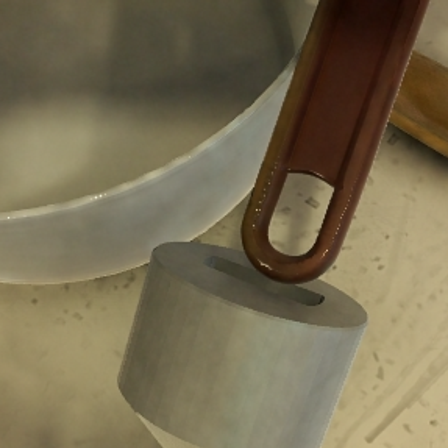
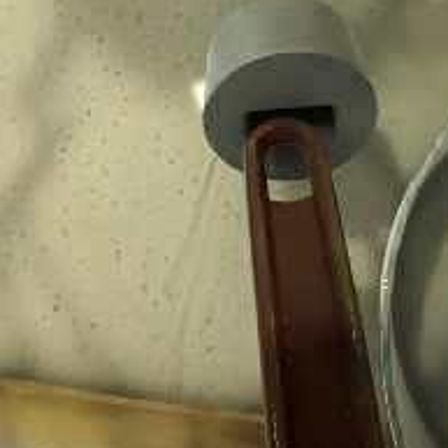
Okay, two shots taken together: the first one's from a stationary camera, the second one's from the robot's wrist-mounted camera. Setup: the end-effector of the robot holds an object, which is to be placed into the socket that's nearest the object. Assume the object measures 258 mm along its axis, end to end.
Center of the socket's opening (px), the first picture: (262, 280)
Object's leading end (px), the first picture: (274, 281)
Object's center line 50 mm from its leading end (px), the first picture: (361, 44)
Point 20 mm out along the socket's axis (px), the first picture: (293, 187)
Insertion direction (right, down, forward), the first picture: [-0.30, 0.92, 0.26]
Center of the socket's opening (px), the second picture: (291, 124)
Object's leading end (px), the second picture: (280, 121)
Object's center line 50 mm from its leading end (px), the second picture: (306, 326)
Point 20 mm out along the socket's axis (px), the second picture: (299, 181)
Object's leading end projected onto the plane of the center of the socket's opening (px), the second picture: (279, 118)
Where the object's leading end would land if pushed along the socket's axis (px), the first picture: (272, 287)
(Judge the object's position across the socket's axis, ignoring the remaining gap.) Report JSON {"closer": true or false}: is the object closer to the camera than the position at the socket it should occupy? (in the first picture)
{"closer": true}
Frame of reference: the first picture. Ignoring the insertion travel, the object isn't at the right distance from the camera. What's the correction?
Move it farther from the camera.
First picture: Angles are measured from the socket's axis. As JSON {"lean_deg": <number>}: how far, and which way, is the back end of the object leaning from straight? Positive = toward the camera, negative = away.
{"lean_deg": -14}
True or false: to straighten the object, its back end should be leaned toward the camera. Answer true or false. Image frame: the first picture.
true
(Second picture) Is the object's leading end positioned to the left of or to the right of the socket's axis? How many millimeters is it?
Left, 2.9 mm
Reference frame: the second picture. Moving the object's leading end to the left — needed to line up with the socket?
No
